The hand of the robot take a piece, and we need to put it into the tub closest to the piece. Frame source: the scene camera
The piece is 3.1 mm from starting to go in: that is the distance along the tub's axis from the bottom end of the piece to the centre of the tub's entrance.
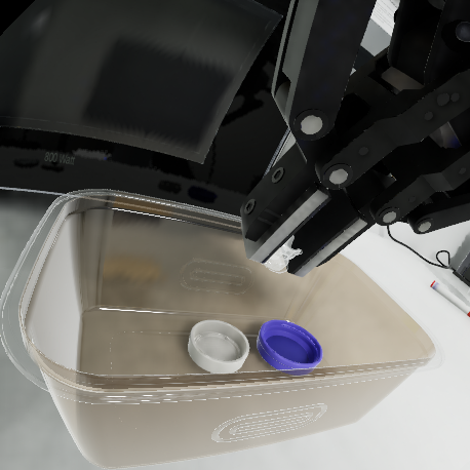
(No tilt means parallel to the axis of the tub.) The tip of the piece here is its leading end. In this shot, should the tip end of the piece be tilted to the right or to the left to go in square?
It should be tilted to the right.
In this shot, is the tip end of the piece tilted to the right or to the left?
It's tilted to the left.
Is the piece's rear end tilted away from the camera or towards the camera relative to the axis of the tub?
Towards
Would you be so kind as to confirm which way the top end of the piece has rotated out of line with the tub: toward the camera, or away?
Toward
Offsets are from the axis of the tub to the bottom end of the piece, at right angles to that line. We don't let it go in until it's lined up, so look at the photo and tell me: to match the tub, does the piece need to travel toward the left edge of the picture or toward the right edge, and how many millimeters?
Toward the right edge, 2.2 mm
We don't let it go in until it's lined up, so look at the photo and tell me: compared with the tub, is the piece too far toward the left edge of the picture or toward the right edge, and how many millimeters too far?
Toward the left edge, 2.2 mm
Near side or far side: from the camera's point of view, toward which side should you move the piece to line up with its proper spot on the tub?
Near side
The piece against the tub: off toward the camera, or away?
away
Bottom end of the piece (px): (266, 256)
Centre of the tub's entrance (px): (267, 268)
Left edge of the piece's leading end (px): (248, 241)
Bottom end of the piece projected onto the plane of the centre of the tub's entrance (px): (263, 263)
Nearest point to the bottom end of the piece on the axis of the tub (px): (270, 262)
